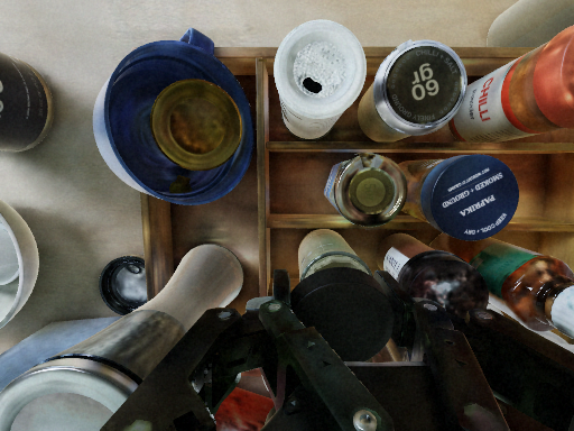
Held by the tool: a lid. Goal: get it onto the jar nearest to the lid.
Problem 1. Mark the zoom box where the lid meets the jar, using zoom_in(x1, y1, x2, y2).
zoom_in(200, 180, 410, 390)
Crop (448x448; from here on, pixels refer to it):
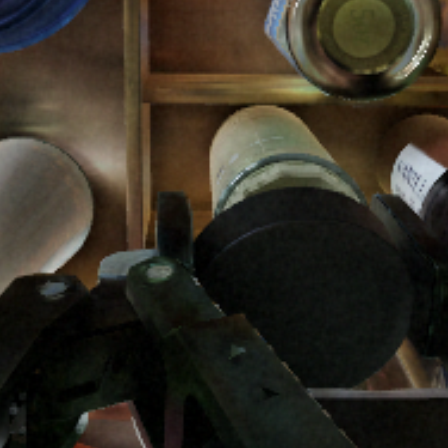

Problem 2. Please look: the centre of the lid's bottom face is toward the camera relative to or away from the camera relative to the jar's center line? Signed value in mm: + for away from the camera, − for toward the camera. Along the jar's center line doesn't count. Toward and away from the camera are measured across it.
-8.6

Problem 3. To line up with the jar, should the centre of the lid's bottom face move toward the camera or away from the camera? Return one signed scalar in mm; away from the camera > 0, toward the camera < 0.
8.6

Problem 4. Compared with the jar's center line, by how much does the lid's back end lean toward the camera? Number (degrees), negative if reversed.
-15

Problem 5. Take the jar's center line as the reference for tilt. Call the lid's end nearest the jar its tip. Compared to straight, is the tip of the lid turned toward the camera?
Yes
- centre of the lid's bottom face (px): x=289, y=280
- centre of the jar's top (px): x=296, y=244
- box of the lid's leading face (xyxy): [180, 186, 397, 364]
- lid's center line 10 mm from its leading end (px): x=298, y=312
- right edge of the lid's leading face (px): x=394, y=246
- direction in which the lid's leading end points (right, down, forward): [-0.06, -0.37, 0.93]
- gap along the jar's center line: 37.9 mm
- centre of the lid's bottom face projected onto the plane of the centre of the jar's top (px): x=270, y=222
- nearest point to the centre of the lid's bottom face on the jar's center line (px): x=321, y=307
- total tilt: 15°
